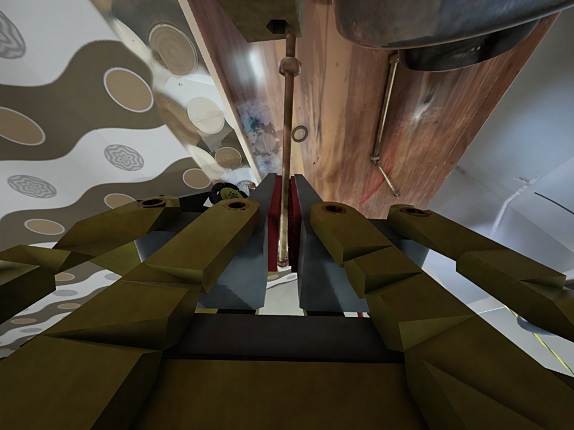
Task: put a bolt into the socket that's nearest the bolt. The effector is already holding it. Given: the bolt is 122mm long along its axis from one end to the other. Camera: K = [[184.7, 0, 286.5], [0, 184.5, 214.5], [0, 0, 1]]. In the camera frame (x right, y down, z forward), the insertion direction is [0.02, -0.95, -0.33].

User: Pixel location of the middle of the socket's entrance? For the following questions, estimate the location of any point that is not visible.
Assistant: (278, 27)
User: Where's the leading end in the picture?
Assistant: (291, 35)
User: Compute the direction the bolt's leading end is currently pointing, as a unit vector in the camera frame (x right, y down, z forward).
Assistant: [0.04, -0.95, -0.32]
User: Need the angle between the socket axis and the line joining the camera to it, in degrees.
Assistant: 64
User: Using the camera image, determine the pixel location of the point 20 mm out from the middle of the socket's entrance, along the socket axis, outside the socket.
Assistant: (278, 79)
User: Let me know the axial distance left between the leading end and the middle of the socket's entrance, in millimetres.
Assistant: 2.7
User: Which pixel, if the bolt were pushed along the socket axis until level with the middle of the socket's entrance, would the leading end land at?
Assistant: (291, 27)
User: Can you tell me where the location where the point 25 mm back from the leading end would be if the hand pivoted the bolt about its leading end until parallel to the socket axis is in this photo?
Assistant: (289, 98)
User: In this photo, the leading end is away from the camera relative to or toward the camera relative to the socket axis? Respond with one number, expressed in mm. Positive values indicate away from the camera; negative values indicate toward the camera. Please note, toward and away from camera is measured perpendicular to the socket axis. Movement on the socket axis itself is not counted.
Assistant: -0.2
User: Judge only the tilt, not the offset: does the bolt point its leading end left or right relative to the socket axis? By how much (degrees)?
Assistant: 1° right
